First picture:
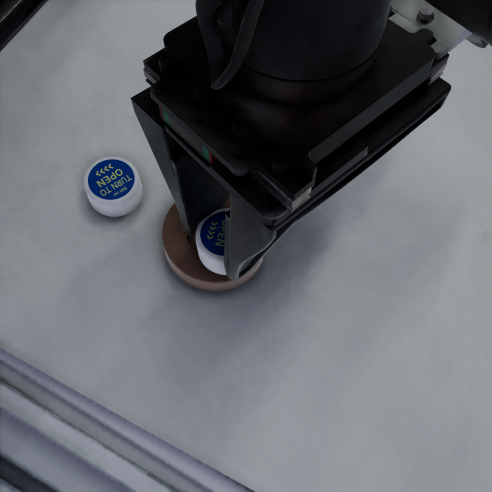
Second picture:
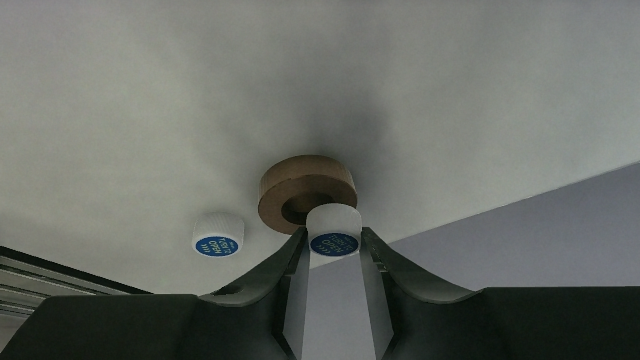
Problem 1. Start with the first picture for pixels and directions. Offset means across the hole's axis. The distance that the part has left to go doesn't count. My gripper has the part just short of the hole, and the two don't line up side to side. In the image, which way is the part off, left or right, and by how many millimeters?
Right, 6.9 mm
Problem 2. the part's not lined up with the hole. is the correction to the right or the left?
to the left
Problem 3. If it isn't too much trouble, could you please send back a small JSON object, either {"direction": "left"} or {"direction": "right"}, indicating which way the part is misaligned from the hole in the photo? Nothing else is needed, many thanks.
{"direction": "right"}
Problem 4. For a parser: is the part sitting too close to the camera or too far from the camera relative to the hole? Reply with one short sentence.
It is too close to the camera.
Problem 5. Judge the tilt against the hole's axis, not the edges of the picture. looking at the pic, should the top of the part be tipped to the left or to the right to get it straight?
right
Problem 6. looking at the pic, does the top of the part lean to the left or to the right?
left
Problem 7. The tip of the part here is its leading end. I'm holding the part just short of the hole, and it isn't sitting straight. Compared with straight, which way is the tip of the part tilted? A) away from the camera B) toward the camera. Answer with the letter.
B
